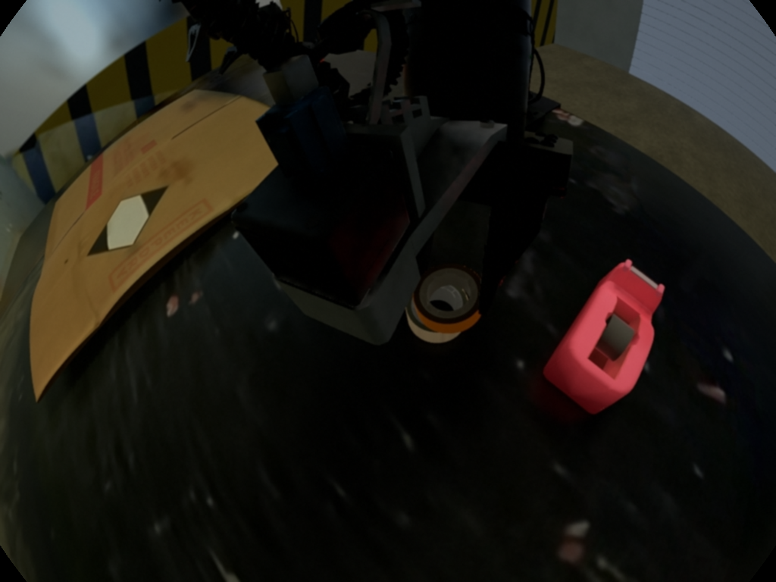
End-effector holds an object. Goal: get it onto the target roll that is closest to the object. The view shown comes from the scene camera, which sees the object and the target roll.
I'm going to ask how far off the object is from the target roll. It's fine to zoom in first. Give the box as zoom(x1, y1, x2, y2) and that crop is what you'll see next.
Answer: zoom(400, 230, 550, 380)
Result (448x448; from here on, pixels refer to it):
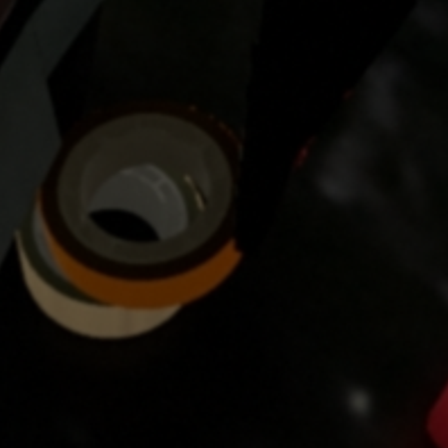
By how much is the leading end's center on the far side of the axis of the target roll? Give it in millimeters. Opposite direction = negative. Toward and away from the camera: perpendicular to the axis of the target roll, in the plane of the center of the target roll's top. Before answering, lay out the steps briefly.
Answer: Leading end at (147, 216), target roll at (110, 220)
Gap along the axis ≈ 12.9 mm
Pushed straight on, it lands at (146, 244)
Its miss has a component of 23.5 px nearer to the camera
Scale that way ≈ 4.05 px/mm
Offset = 23.5 / 4.05 = 5.8 mm
Answer: -5.8
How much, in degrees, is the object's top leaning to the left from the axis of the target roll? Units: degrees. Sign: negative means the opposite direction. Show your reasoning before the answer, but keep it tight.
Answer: Leading end at (147, 216)
10 mm back along its center line: (145, 191)
If it were straight, that would be at (149, 192)
The difference has a component of 4.2 px to the left
At about 5.03 px/mm, that's 4.2 / 5.03 = 0.8 mm
Its top leans asin(0.8 / 10) = 5° that way, so its leading end points to the right
Answer: 5
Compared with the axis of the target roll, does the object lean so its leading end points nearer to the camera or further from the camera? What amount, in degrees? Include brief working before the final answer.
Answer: If it were straight, the object would be seen about 29° from end-on
It's seen about 30° from end-on
Its top leans 30 - 29 = 1° further from the camera, so its leading end points nearer to the camera
Answer: Nearer, 1°
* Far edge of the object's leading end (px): (148, 131)
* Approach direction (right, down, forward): [0.14, 0.51, 0.85]
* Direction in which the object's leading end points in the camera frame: [0.22, 0.53, 0.82]
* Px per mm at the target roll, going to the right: 4.5
